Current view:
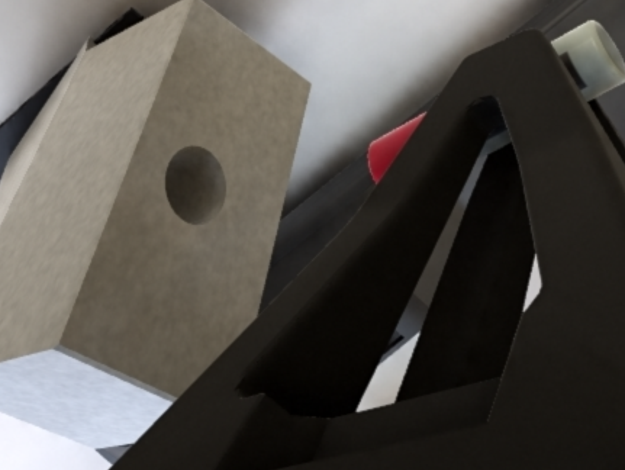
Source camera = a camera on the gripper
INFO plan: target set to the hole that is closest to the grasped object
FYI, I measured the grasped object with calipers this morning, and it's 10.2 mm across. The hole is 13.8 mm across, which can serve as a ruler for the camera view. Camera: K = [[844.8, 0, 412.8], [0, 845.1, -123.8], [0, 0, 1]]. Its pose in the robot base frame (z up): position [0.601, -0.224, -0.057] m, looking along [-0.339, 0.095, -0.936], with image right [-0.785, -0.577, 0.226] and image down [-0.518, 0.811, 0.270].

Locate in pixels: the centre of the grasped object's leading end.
(379, 174)

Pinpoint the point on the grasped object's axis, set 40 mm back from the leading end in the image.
(587, 61)

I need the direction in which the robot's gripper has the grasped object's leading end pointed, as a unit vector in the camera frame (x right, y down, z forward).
[-0.80, 0.53, 0.28]

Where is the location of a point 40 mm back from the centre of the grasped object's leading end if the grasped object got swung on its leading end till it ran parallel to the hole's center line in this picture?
(590, 106)

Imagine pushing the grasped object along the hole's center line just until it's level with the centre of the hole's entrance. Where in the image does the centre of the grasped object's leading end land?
(237, 221)

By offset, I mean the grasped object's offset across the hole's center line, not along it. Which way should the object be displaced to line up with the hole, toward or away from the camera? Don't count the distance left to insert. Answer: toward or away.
toward

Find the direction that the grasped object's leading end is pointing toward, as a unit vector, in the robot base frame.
[0.26, 0.92, -0.30]

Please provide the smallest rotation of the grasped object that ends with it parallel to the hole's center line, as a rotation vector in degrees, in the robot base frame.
[-13, 4, 0]

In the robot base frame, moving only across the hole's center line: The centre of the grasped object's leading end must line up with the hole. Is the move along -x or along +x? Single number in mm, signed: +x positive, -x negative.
10.7

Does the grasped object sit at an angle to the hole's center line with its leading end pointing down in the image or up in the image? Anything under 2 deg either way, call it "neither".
down

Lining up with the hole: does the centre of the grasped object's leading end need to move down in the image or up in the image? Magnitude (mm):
up, 8.4 mm

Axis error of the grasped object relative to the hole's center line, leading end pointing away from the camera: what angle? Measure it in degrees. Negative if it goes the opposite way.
-10

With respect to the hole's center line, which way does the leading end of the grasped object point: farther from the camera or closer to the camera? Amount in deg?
closer, 10 deg

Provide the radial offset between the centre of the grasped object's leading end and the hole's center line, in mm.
11.2 mm
